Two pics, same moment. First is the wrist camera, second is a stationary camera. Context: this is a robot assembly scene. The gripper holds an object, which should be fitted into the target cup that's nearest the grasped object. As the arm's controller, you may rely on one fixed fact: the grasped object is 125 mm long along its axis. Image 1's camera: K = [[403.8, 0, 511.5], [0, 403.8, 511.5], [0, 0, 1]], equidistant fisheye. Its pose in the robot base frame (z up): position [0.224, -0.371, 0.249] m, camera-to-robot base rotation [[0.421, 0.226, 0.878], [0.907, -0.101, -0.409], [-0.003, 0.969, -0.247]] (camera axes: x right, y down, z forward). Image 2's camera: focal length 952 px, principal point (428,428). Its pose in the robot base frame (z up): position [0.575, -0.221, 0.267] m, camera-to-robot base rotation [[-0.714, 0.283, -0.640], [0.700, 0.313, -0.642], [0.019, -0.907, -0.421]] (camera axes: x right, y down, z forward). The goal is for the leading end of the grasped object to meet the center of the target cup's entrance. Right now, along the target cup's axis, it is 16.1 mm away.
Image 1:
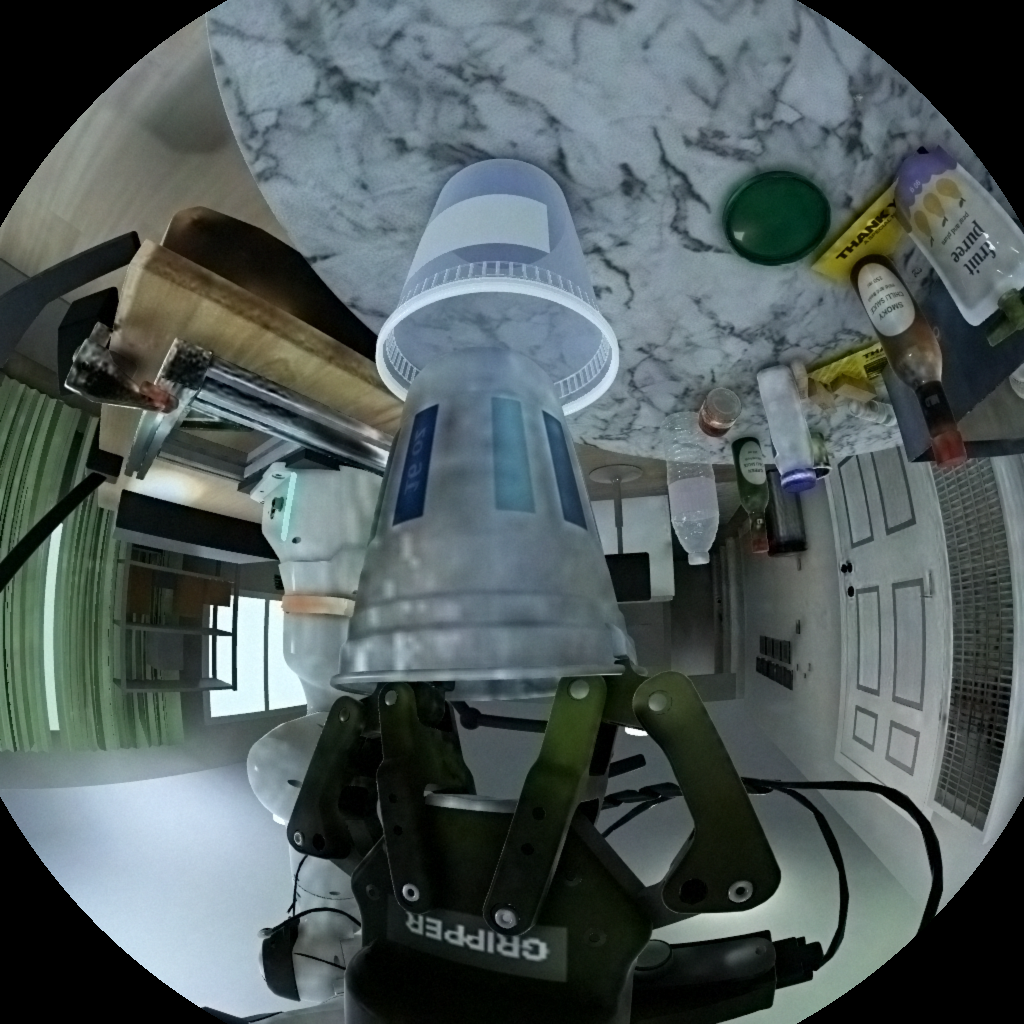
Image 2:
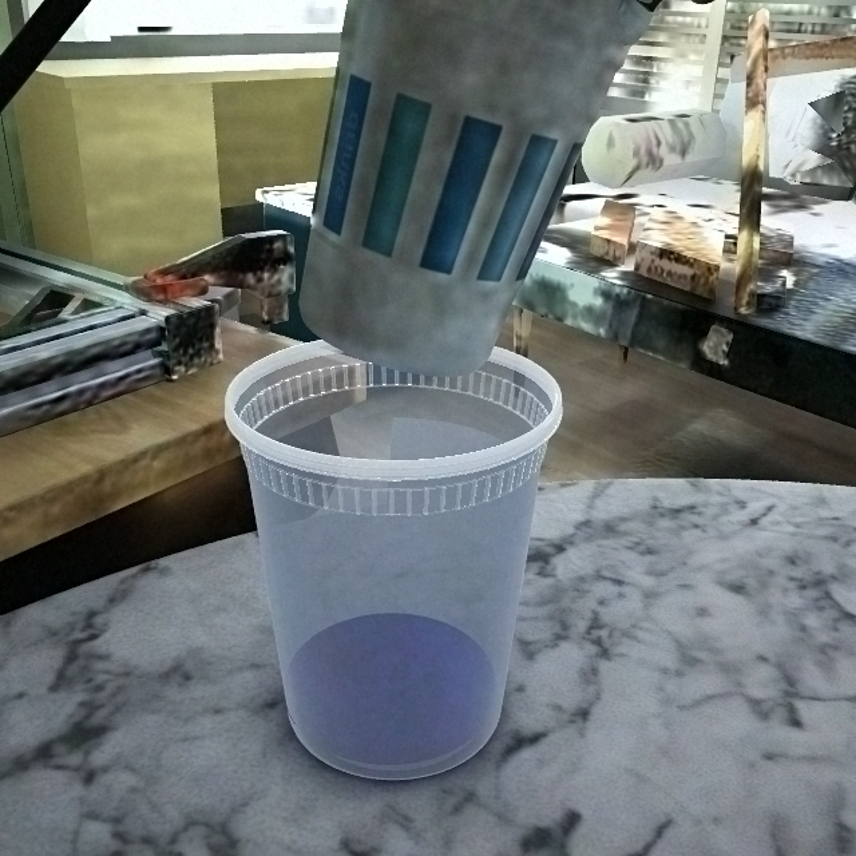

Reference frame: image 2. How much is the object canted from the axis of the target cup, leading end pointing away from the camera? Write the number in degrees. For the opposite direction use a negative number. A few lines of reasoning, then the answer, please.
If it were straight, the object would be seen about 70° from end-on
It's seen about 73° from end-on
Its back end leans 73 - 70 = 3° away from the camera, so its leading end points toward the camera
Final answer: -3
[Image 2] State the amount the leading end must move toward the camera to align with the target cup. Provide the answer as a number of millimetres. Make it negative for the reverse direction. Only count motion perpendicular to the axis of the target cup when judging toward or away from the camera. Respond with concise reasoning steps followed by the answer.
Image 2: leading end at (391,339), target cup at (394,388)
Image 1: leading end at (483,401), target cup at (496,373)
Let g be the gap along the axis, d the offset away from image 2's camera, and s the offset to the right in image 2
s ≈ -1.2 mm
In image 2 it looks 17.1 mm out along the axis: 0.92 g + 0.38 d = 17.1
In image 1 it looks -6.0 mm across the axis (right is positive): -0.97 d + 0.26 s = -6.0
Solving: g = 16.2 mm, d = 5.9 mm
Final answer: +5.9
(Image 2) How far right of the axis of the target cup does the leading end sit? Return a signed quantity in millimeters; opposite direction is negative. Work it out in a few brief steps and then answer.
Leading end at (391,339), target cup at (394,388)
Gap along the axis ≈ 16.1 mm
Pushed straight in, it lands at (390,382)
Its miss has a component of 3.3 px left
Scale that way ≈ 2.86 px/mm
Offset = 3.3 / 2.86 = 1.2 mm
Final answer: -1.2
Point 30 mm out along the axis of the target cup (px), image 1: (495,428)
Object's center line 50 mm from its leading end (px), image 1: (483,492)
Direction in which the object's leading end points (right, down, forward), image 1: [-0.05, -0.86, 0.50]
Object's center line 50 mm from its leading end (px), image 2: (433,198)
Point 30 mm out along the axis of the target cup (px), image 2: (394,305)
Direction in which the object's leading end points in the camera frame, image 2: [-0.29, 0.88, 0.36]
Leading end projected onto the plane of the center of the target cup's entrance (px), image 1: (484,372)
